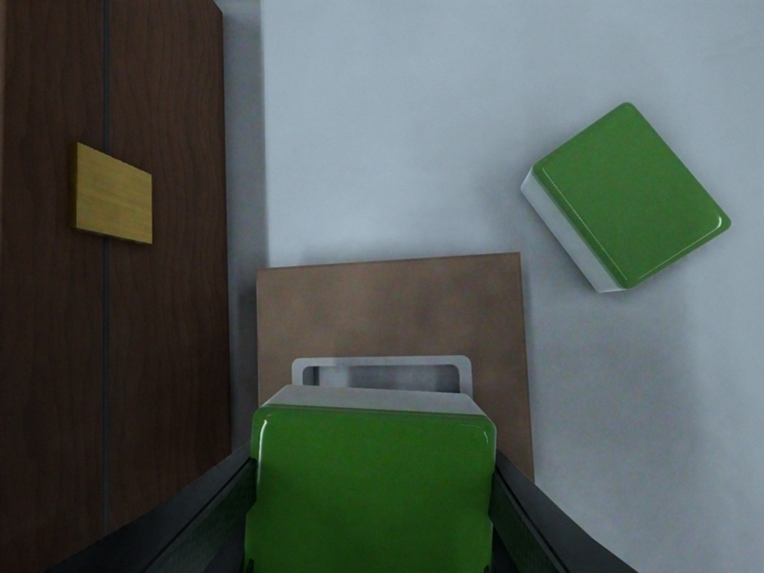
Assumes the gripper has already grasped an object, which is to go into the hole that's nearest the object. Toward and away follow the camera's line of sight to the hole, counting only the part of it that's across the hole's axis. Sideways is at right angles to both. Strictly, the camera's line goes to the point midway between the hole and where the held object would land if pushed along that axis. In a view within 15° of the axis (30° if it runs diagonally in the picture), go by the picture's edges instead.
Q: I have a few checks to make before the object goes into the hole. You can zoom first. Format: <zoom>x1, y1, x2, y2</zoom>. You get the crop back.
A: <zoom>230, 250, 550, 570</zoom>
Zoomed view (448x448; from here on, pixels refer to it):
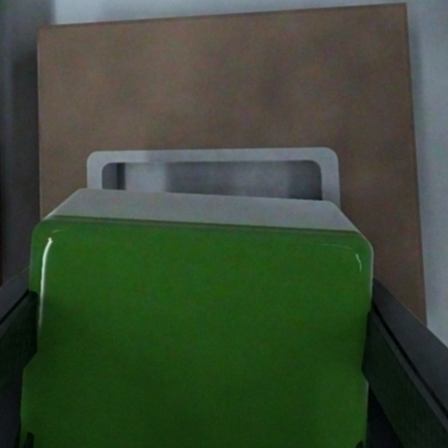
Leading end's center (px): (201, 287)
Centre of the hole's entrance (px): (210, 244)
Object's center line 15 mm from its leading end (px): (198, 323)
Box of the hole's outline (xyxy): [101, 159, 329, 333]
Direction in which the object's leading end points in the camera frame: [0.00, 0.04, 1.00]
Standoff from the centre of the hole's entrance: 21.2 mm
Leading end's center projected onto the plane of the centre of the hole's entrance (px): (219, 253)
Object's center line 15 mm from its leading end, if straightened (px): (183, 321)
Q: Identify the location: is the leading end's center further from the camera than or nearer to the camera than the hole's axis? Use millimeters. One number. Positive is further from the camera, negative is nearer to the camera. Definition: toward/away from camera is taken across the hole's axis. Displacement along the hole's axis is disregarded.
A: +0.7
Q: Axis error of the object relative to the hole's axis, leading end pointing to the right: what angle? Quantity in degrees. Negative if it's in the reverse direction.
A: -9.3
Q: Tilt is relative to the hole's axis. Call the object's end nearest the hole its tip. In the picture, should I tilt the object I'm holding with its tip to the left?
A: No
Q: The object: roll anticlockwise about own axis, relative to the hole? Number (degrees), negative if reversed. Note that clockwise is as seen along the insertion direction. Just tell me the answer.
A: -5.3
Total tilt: 10.2 degrees
